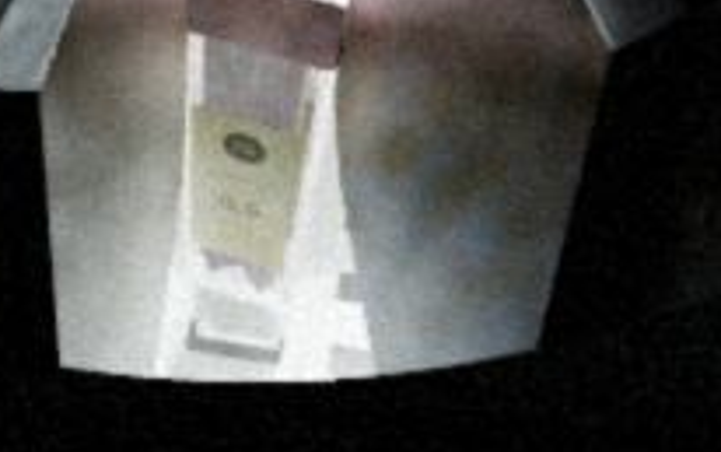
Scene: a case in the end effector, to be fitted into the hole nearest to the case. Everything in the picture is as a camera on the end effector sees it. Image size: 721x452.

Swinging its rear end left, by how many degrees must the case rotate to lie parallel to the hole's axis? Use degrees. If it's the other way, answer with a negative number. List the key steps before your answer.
Bottom at (237, 283)
50 mm back along its center line: (253, 101)
If it were straight, that would be at (248, 121)
The difference has a component of 3.7 px right
At about 8.52 px/mm, that's 3.7 / 8.52 = 0.4 mm
Its rear end leans asin(0.4 / 50) = 0° that way
Final answer: 0
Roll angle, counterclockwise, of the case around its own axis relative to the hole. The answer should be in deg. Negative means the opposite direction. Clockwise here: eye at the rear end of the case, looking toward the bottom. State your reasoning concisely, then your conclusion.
Across its bottom, its midline runs from (184, 266) to (291, 302)
Matched to the hole, that would run from (181, 274) to (293, 293)
So it's rolled about 9° clockwise
Final answer: -9
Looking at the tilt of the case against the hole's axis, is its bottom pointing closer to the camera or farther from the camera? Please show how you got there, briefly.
If it were straight, the case would be seen about 22° from end-on
It's seen about 25° from end-on
Its rear end leans 25 - 22 = 3° farther from the camera, so its bottom points closer to the camera
Final answer: Closer
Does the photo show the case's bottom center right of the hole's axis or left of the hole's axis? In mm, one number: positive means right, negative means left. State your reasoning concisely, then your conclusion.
Bottom at (237, 283), hole at (234, 342)
Gap along the axis ≈ 27.6 mm
Pushed straight in, it lands at (233, 340)
Its miss has a component of 1.8 px left
Scale that way ≈ 5.47 px/mm
Offset = 1.8 / 5.47 = 0.3 mm
Final answer: -0.3
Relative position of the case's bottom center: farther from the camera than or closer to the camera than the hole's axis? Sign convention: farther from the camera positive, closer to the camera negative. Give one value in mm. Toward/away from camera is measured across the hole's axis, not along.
0.2
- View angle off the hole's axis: 18°
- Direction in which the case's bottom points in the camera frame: [-0.03, 0.63, 0.78]
